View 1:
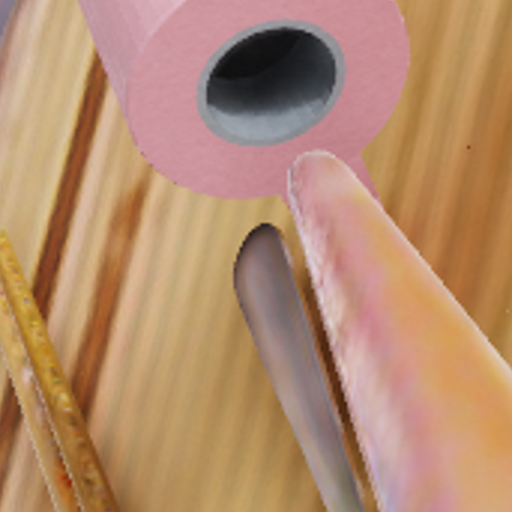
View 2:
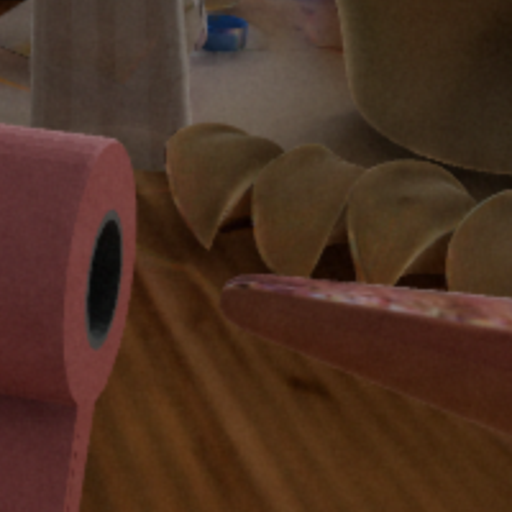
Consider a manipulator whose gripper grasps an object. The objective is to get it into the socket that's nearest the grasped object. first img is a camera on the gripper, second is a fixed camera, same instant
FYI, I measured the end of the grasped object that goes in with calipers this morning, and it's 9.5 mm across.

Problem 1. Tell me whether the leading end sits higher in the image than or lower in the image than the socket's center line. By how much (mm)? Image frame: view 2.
1 mm higher
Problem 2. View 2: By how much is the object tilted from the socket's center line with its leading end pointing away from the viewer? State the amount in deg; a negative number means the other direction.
0.1
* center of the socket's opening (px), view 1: (271, 84)
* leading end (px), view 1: (307, 162)
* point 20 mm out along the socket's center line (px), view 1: (326, 192)
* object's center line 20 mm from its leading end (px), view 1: (374, 291)
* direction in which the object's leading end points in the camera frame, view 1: [-0.35, -0.62, 0.70]
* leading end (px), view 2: (221, 295)
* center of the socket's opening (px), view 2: (105, 281)
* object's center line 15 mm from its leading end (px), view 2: (339, 324)
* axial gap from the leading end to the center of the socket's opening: 15 mm
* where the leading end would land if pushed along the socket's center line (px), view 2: (105, 277)
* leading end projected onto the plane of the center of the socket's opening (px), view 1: (267, 82)
